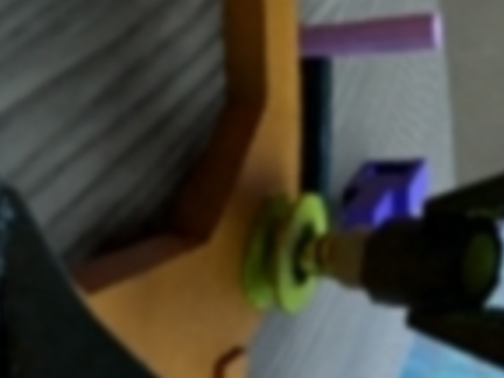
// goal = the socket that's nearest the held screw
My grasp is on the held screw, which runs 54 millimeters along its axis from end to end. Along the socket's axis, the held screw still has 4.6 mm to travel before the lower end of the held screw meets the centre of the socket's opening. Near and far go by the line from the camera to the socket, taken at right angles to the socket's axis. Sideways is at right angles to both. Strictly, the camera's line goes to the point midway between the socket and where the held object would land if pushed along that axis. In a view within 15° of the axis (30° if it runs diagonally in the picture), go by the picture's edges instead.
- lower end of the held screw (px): (314, 254)
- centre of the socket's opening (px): (306, 254)
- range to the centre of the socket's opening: 18.3 cm
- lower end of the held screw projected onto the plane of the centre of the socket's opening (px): (298, 252)
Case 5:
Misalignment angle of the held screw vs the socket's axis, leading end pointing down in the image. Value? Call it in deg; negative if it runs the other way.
0
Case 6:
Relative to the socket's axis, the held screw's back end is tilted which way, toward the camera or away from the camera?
toward
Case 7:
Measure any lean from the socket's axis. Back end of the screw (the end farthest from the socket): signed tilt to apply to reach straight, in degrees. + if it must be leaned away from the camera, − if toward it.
29°
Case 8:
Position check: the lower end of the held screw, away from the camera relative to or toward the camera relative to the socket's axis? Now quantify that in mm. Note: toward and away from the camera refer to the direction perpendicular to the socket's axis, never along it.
Can't tell exactly from this view: probably between 11.0 mm toward and 2.0 mm away. I'd look again from closer, or from another side.
